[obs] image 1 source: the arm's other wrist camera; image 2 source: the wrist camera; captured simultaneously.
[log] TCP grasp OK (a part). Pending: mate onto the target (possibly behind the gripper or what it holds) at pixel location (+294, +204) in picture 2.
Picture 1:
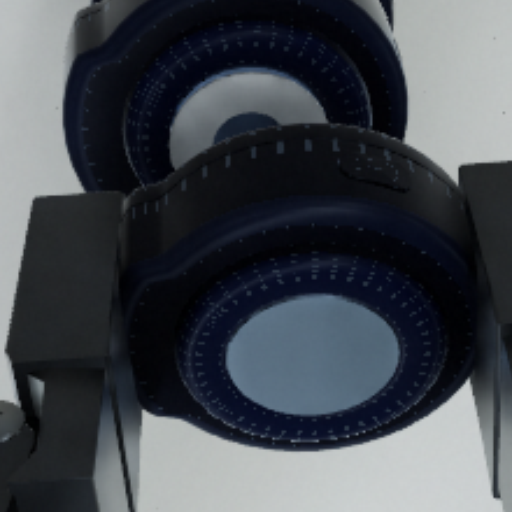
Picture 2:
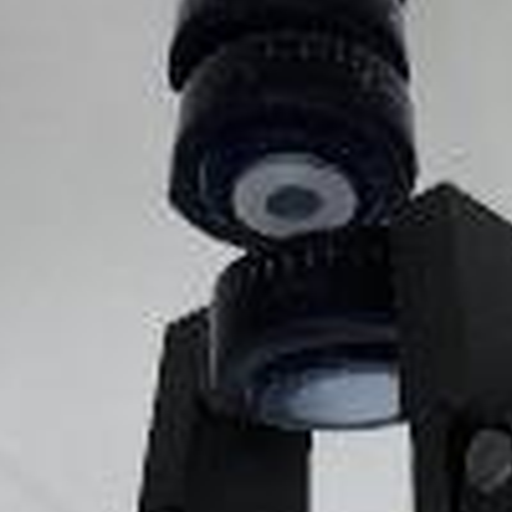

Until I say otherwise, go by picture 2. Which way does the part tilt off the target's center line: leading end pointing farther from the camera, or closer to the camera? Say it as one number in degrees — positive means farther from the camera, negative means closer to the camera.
-8.4

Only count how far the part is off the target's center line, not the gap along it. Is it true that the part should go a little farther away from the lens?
No

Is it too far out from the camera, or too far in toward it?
Too far out from the camera, 1.7 mm.

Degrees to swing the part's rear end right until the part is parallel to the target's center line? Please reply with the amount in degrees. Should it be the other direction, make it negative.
-4.2
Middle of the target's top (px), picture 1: (250, 146)
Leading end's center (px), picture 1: (294, 254)
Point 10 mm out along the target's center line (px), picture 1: (259, 208)
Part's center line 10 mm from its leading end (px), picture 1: (300, 339)
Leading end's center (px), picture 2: (340, 289)
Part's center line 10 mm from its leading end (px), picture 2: (348, 381)
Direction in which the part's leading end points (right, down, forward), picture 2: [-0.05, -0.76, 0.64]
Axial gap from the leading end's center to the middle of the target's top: 10.0 mm
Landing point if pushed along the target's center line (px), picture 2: (340, 214)
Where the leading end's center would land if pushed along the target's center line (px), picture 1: (283, 191)

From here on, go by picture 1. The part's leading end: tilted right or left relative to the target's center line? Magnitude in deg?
3.6° right
